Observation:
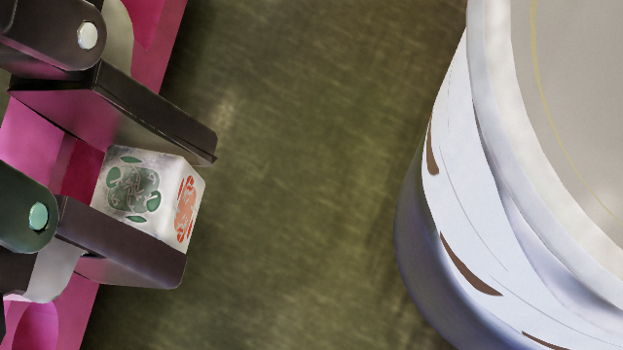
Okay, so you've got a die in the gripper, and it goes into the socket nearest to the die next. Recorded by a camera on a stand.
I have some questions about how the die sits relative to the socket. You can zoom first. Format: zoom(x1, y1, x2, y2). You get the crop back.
zoom(0, 70, 280, 350)
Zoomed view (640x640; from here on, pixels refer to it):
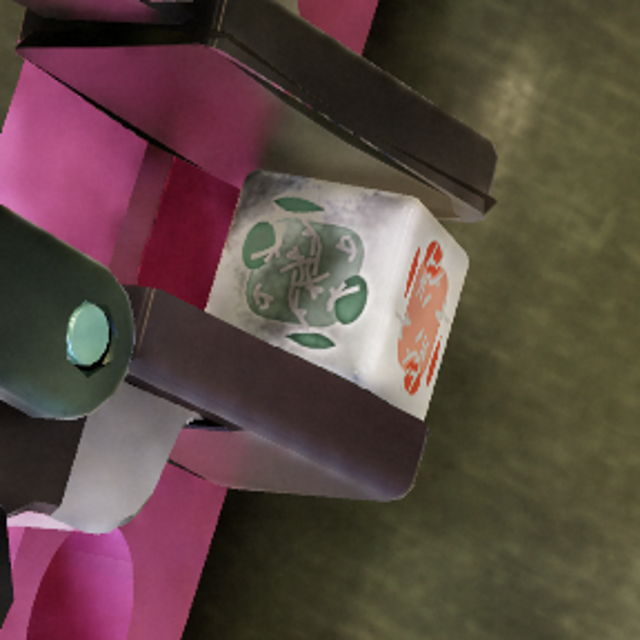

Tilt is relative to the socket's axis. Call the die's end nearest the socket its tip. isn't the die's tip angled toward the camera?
yes

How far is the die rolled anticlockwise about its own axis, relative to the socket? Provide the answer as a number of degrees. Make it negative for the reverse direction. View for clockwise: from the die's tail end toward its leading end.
0

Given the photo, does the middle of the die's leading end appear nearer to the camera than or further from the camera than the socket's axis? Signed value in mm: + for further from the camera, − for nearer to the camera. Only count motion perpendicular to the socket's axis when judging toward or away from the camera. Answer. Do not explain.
-7.5

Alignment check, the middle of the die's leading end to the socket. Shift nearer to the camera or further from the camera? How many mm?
Further, 7.5 mm

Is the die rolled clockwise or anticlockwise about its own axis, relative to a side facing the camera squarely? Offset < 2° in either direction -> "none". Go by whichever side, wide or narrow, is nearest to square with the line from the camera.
Clockwise

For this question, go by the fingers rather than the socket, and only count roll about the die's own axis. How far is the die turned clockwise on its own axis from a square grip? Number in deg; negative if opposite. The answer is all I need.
+1
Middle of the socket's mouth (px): [207, 218]
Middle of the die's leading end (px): [246, 285]
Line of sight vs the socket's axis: 63°
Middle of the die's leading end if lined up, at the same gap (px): [298, 235]
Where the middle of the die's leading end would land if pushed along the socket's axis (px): [155, 267]
